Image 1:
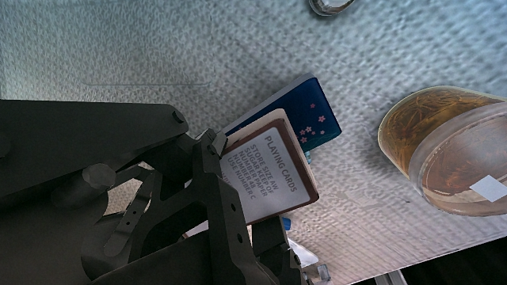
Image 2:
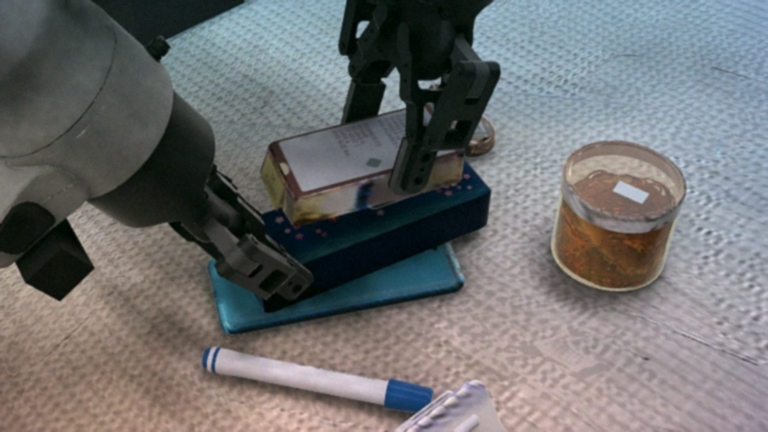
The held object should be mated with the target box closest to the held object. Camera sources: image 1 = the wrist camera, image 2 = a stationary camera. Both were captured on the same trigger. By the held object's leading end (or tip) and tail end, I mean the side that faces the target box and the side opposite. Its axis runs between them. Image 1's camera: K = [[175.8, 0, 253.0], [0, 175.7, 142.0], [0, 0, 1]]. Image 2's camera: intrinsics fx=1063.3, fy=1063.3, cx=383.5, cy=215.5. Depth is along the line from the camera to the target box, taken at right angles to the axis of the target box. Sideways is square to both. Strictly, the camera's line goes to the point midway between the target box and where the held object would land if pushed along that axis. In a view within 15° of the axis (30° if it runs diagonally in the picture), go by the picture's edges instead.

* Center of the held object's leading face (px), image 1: [233, 176]
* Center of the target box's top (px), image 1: [242, 156]
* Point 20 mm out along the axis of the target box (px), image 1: [236, 168]
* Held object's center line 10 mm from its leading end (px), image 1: [229, 183]
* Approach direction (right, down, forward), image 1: [0.18, -0.46, 0.87]
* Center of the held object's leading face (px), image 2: [363, 176]
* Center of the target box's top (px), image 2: [365, 206]
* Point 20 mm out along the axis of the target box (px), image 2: [365, 183]
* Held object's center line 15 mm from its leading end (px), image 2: [364, 157]
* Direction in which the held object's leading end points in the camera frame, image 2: [-0.06, 0.78, 0.63]
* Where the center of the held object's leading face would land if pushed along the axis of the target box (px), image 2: [363, 208]
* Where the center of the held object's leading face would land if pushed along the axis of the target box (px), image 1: [241, 158]
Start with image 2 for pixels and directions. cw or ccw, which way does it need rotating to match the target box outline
ccw
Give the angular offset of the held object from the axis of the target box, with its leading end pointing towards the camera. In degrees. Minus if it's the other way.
3
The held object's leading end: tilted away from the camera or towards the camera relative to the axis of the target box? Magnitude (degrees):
3° towards
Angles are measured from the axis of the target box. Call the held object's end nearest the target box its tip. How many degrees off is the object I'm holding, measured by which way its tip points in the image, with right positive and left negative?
-2°
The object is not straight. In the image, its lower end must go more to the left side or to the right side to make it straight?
right
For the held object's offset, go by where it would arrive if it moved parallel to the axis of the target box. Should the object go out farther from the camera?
Yes
